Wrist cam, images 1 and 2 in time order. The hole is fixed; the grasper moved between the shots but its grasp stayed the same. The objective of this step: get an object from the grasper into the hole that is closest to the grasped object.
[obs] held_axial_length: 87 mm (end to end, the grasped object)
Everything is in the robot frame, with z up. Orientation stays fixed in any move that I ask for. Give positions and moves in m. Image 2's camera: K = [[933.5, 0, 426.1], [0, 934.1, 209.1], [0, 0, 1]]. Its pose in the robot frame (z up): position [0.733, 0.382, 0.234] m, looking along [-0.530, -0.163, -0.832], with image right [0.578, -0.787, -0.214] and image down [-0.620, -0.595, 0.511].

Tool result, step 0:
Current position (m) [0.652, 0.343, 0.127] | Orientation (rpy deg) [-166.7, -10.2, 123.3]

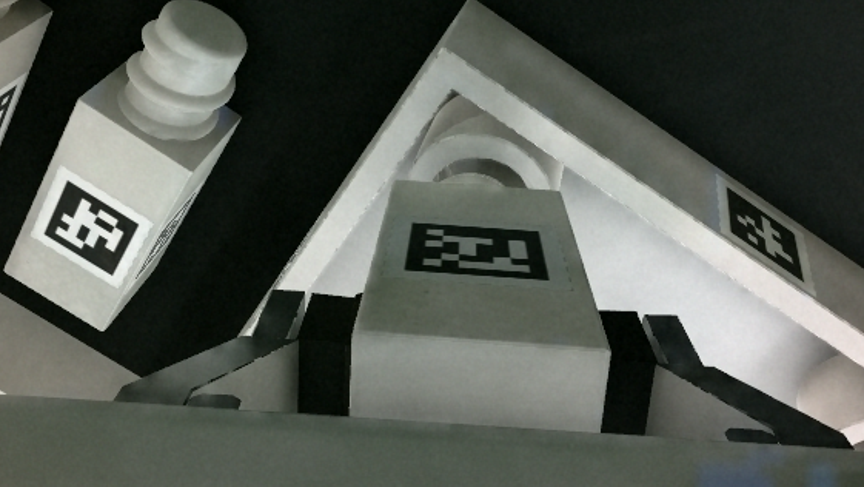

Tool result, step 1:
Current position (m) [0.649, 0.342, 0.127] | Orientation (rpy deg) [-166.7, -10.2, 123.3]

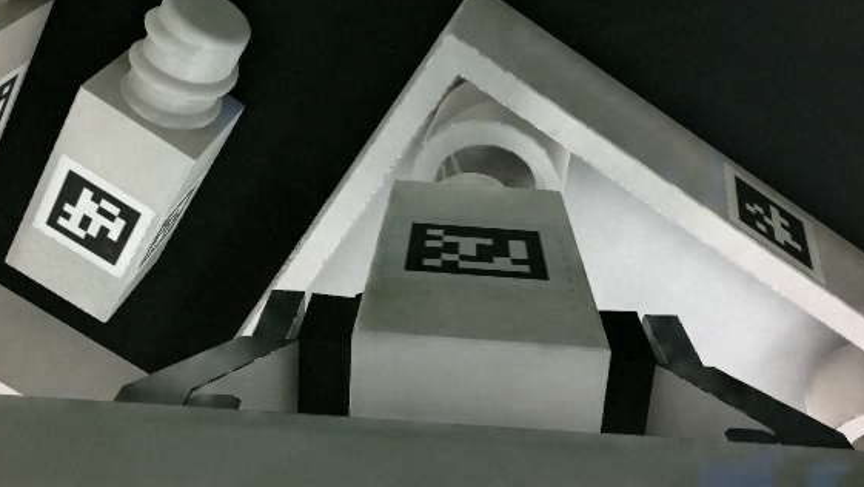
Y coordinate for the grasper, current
0.342

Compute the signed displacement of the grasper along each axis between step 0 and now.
[-0.003, -0.001, 0.000]

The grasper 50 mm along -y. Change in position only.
[0.000, -0.050, 0.000]
